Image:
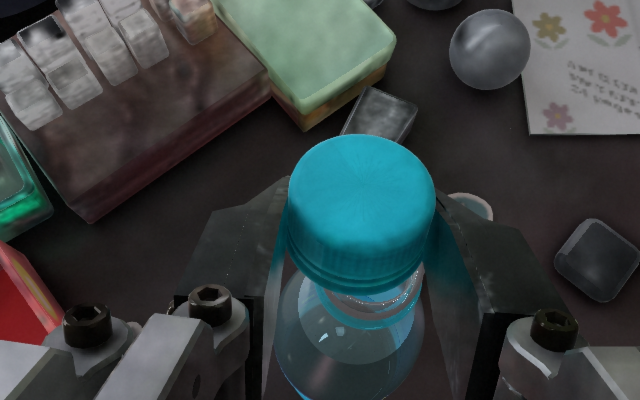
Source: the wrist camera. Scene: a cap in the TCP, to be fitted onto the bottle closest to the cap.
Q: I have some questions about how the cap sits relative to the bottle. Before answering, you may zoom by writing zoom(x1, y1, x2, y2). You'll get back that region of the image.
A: zoom(210, 80, 480, 350)
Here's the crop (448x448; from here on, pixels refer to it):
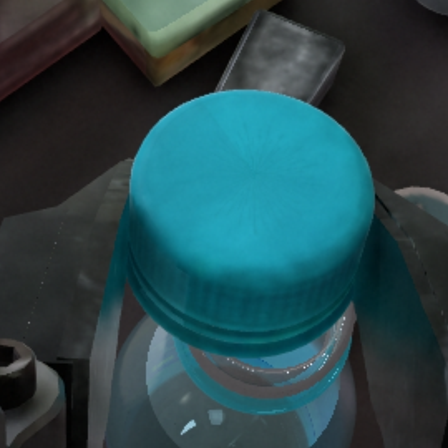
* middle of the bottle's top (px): [271, 298]
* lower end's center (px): [241, 250]
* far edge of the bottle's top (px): [293, 224]
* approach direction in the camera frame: [-0.01, 0.36, 0.93]
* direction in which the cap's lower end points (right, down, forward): [-0.04, 0.57, 0.82]
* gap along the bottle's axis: 13.6 mm
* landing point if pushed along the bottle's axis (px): [234, 278]
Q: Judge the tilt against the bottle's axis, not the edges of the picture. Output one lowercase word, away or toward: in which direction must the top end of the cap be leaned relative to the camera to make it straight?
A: toward
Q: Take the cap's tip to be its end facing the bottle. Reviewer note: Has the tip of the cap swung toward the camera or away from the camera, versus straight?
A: The tip has swung 13.7° toward the camera.
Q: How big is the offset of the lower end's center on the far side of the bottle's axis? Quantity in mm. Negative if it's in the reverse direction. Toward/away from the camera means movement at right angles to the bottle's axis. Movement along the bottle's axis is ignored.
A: 1.3
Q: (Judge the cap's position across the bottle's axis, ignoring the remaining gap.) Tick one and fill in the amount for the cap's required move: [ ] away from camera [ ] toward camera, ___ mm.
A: Toward camera, 1.3 mm
